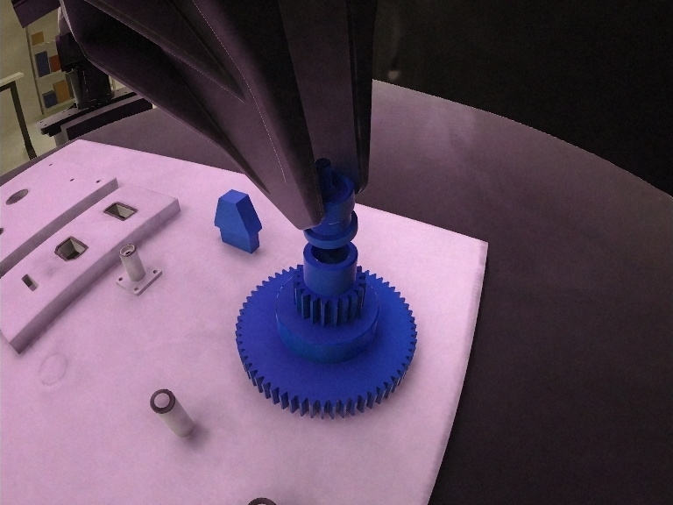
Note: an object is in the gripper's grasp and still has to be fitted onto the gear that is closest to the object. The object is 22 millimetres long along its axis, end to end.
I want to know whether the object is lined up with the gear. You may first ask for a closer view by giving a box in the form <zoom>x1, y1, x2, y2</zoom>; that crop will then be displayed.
<zoom>250, 90, 440, 280</zoom>
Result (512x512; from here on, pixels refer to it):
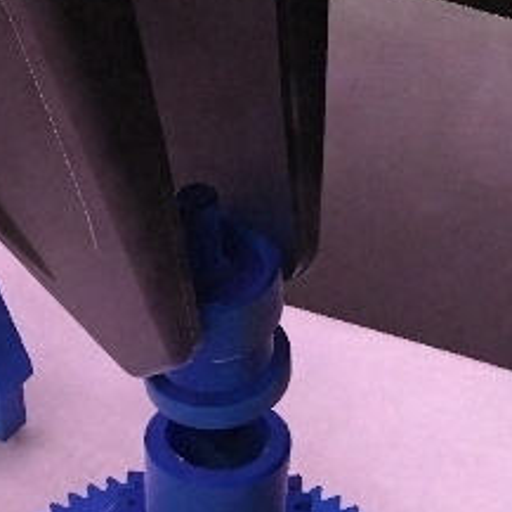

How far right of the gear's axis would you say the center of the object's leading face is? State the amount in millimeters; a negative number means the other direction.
-0.3

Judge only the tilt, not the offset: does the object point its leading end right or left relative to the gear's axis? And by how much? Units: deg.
6.4° right

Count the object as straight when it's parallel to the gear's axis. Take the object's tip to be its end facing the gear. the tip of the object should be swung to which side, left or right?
left

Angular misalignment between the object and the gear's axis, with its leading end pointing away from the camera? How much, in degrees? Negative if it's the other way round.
12.3

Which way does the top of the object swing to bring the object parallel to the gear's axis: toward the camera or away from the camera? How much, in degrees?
12.3° away
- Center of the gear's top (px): (218,433)
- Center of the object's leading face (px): (218,374)
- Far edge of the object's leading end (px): (218,321)
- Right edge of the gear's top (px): (293,436)
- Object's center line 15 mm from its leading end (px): (203,259)
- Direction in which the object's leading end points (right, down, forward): [0.07, 0.61, 0.79]
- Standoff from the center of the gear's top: 7.2 mm
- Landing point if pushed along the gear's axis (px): (215,430)
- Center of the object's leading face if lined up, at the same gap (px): (220,376)
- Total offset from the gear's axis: 0.5 mm
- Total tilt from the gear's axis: 13.8°
